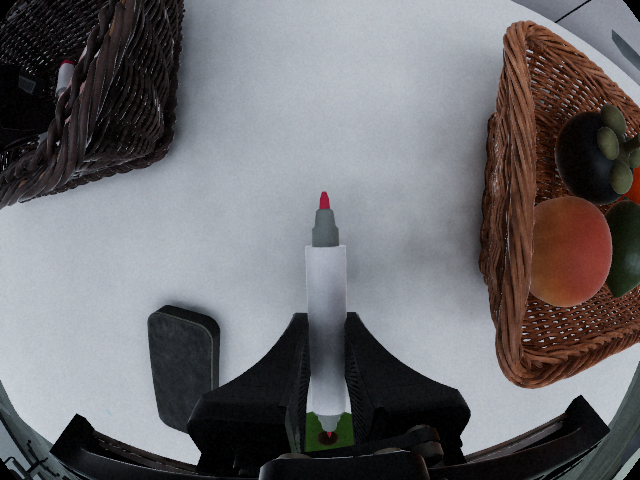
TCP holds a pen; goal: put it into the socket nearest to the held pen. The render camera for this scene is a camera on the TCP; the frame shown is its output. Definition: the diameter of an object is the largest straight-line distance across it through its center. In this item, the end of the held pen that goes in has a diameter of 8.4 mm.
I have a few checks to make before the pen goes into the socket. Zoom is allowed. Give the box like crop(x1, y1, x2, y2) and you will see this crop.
crop(280, 380, 380, 480)
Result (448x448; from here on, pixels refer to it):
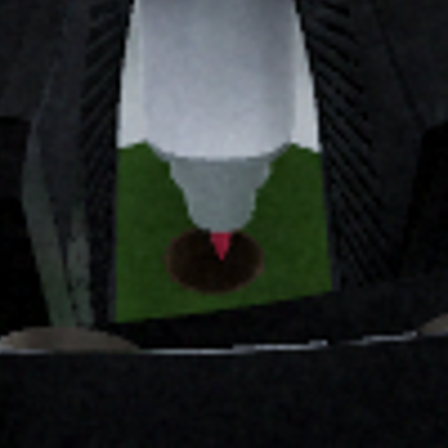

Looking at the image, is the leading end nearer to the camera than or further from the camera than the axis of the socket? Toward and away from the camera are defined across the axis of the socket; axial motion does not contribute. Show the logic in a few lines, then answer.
Leading end at [221, 257], socket at [214, 258]
Gap along the axis ≈ 5.0 mm
Pushed straight in, it lands at [221, 282]
Its miss has a component of 23.5 px nearer to the camera
Scale that way ≈ 5.69 px/mm
Offset = 23.5 / 5.69 = 4.1 mm
So: Nearer
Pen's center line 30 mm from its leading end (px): [218, 67]
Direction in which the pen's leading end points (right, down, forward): [0.03, 1.00, 0.05]
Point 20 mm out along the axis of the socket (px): [215, 149]
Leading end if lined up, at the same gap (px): [214, 233]
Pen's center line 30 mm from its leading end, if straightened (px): [224, 76]
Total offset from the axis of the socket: 4.2 mm
